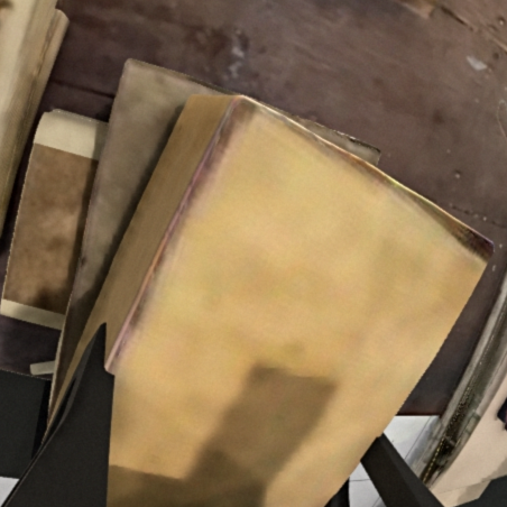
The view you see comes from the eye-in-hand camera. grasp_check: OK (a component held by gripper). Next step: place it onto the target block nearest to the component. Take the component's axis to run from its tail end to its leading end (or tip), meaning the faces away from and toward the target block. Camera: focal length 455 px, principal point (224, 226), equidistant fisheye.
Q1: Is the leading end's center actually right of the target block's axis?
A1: Yes

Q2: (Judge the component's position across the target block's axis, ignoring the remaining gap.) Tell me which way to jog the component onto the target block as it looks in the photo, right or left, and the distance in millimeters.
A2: Left, 1.5 millimeters

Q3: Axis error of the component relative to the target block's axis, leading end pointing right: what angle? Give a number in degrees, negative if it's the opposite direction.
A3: -2

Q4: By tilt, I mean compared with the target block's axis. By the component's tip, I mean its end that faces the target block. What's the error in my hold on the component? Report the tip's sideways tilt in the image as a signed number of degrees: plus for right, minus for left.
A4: -2°

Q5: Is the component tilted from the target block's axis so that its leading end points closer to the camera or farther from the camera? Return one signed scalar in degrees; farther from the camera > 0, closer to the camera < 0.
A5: 0

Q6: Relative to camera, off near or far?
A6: Far

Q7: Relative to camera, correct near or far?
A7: Near

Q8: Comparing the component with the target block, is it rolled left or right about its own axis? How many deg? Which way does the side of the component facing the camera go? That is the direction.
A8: 8° right

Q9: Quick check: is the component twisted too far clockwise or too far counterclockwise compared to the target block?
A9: clockwise
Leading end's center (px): (214, 336)
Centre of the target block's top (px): (198, 303)
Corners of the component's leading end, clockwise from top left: (192, 88), (400, 203), (229, 488), (36, 446)
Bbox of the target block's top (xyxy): [36, 55, 384, 459]
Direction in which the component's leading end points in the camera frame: [-0.25, -0.28, 0.93]
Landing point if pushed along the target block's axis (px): (207, 318)
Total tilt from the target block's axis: 2°
